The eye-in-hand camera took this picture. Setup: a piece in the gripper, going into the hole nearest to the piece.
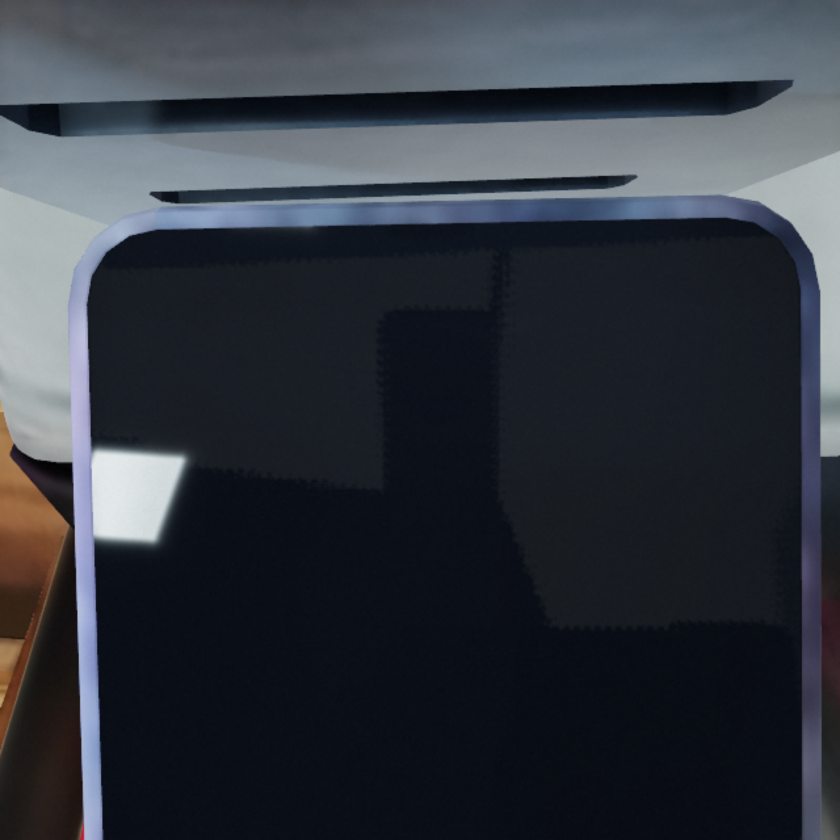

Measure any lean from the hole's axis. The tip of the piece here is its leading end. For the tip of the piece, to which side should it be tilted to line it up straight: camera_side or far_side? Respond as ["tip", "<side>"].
["tip", "camera_side"]
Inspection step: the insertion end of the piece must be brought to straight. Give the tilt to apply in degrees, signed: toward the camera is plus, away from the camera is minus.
4°
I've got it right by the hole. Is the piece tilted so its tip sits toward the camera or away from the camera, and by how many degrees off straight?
Tip away from the camera, 4°
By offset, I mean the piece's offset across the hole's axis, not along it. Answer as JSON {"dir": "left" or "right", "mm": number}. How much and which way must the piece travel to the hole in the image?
{"dir": "left", "mm": 3.9}
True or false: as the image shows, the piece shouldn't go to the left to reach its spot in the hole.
False
